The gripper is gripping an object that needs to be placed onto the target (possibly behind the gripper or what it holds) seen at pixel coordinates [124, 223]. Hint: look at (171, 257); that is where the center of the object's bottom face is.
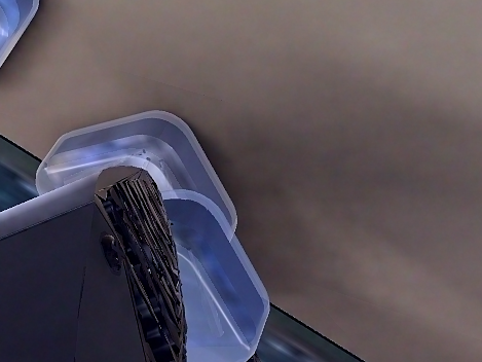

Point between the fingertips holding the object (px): (174, 257)
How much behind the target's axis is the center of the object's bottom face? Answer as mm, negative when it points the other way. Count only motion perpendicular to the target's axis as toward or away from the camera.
-4.5
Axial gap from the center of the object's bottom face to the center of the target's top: 5.9 mm
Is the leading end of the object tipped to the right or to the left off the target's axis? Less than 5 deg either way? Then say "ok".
ok
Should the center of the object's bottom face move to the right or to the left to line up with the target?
Left
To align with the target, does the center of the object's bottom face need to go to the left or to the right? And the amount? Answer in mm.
Left, 11.9 mm
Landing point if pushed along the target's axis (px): (180, 237)
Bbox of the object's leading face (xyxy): [62, 180, 282, 320]
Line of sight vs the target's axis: 50.2 deg
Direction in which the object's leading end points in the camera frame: [0.37, -0.62, 0.69]
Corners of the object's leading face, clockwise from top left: (62, 203), (209, 180), (282, 313), (140, 320)
